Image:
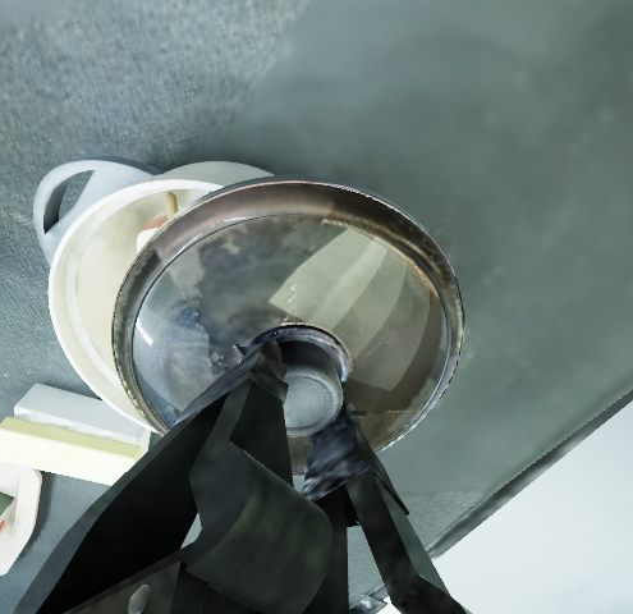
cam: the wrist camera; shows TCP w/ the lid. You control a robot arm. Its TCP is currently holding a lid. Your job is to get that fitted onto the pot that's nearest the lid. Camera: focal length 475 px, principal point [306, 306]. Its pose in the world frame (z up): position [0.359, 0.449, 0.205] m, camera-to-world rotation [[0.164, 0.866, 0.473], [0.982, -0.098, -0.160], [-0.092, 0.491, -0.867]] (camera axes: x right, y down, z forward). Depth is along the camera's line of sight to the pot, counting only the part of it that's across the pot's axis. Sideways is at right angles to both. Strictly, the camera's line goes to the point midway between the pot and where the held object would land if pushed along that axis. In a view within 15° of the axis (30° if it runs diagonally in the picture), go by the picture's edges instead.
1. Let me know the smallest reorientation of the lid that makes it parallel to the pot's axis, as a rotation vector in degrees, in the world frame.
[10, -2, 0]

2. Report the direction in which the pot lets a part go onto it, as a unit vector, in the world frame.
[0.00, 0.00, -1.00]

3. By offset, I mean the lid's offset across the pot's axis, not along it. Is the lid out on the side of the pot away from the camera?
No

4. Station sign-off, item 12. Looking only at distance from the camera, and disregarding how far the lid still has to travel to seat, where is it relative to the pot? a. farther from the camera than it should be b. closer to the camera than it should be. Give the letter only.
b

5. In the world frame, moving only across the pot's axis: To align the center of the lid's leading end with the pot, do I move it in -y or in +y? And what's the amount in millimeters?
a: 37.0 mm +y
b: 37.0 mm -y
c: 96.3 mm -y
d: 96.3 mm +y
b

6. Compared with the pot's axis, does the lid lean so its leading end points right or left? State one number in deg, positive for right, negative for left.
-10

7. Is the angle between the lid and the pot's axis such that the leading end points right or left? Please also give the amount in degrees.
10° left

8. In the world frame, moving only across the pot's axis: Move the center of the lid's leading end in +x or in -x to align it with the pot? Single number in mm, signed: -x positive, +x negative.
-0.6

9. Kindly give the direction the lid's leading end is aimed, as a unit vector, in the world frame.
[-0.03, -0.17, -0.98]
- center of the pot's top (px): [200, 335]
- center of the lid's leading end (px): [292, 344]
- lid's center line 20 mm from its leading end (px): [296, 380]
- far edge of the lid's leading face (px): [243, 460]
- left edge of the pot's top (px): [47, 279]
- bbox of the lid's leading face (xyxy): [117, 174, 458, 463]
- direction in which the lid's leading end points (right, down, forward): [-0.09, -0.49, 0.87]
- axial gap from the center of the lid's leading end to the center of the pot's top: 12.6 mm
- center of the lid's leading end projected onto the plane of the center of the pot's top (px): [296, 324]
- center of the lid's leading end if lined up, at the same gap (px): [190, 354]
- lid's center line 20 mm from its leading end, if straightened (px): [284, 380]
